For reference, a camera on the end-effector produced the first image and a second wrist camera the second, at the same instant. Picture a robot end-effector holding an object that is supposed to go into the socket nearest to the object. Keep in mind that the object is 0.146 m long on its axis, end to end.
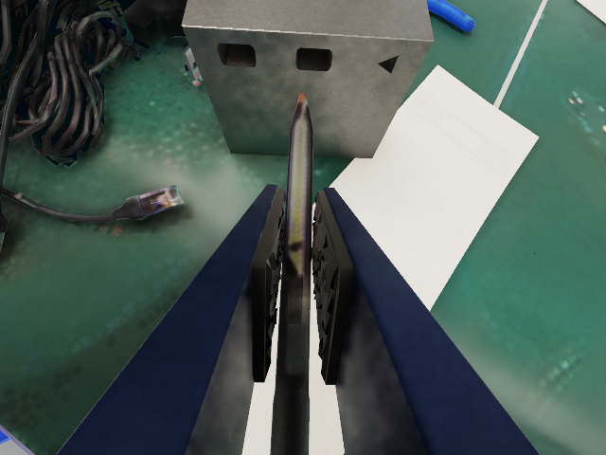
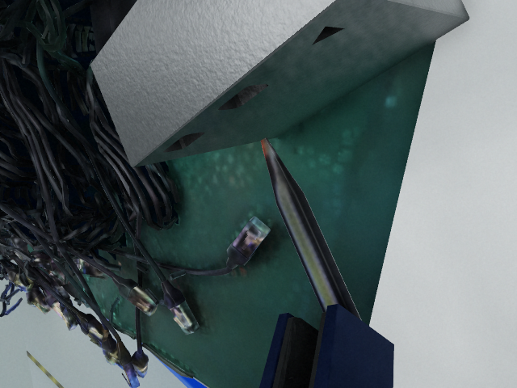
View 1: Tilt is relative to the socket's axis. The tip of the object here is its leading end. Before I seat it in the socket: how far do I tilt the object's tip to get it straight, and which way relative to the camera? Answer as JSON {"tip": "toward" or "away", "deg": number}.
{"tip": "away", "deg": 2}
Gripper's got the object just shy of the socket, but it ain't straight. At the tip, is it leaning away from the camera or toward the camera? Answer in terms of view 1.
Toward
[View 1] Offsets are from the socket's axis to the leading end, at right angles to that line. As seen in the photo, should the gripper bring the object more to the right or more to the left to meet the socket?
It should bring it more to the right.
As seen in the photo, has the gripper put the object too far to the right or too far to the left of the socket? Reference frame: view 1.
It has put it too far to the left.
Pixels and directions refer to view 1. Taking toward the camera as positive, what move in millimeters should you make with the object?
6 mm
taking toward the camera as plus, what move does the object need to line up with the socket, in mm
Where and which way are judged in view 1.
+6 mm
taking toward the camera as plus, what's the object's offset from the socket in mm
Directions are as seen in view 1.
-6 mm
